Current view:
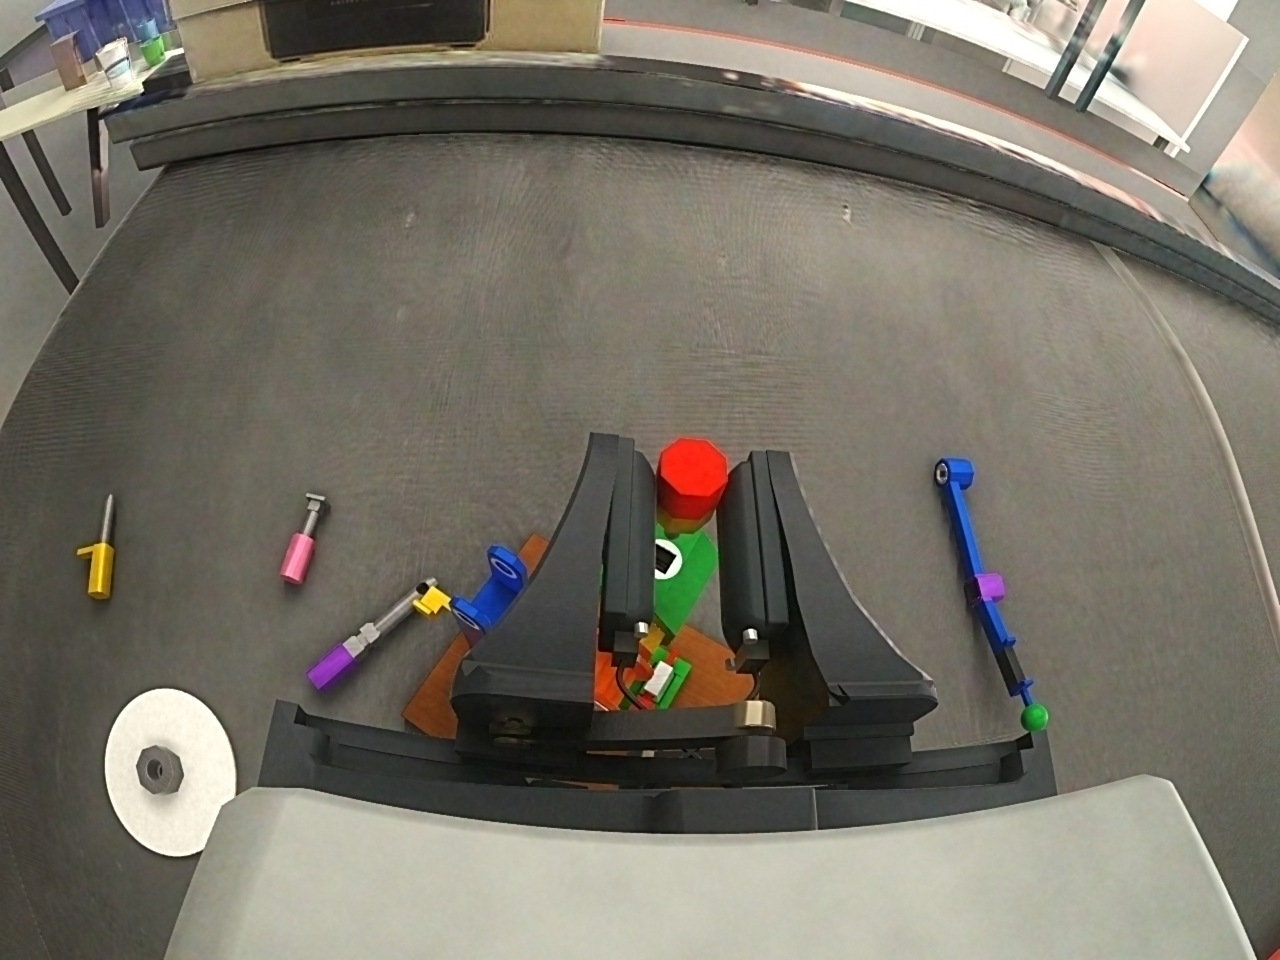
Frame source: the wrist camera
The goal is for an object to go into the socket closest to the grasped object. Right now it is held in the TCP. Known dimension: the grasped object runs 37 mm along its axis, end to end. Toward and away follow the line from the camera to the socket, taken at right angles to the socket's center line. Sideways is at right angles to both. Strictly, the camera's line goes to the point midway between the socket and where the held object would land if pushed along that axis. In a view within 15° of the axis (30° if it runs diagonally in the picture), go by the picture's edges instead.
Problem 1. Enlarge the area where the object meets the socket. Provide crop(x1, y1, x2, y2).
crop(600, 480, 740, 620)
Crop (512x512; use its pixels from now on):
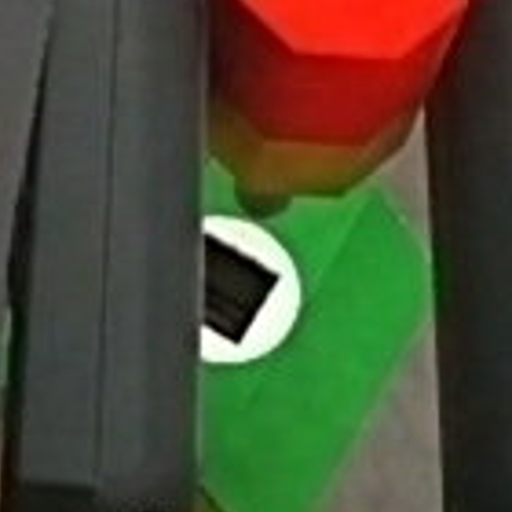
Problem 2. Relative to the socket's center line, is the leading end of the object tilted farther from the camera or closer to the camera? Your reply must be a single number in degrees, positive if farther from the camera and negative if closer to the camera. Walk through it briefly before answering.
Leading end at (259, 200)
20 mm back along its center line: (301, 76)
If it were straight, that would be at (307, 84)
The difference has a component of 5.3 px farther from the camera
At about 12.27 px/mm, that's 5.3 / 12.27 = 0.4 mm
Its top leans asin(0.4 / 20) = 1° that way, so its leading end points closer to the camera
Answer: -1
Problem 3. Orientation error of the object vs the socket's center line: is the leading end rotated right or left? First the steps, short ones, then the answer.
Leading end at (259, 200)
20 mm back along its center line: (301, 76)
If it were straight, that would be at (307, 84)
The difference has a component of 8.0 px left
At about 14.08 px/mm, that's 8.0 / 14.08 = 0.6 mm
Its top leans asin(0.6 / 20) = 2° that way, so its leading end points right
Answer: right
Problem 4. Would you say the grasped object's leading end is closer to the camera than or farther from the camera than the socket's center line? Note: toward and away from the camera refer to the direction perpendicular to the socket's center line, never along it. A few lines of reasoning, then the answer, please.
Leading end at (259, 200), socket at (222, 288)
Gap along the axis ≈ 12.5 mm
Pushed straight in, it lands at (234, 260)
Its miss has a component of 30.3 px farther from the camera
Scale that way ≈ 10.93 px/mm
Offset = 30.3 / 10.93 = 2.8 mm
Answer: farther
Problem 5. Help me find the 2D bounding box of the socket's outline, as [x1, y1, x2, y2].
[168, 237, 276, 340]
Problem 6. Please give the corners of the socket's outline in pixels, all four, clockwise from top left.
(208, 237), (276, 277), (237, 340), (168, 299)
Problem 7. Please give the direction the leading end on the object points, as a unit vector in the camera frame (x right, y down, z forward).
[-0.11, 0.51, 0.85]
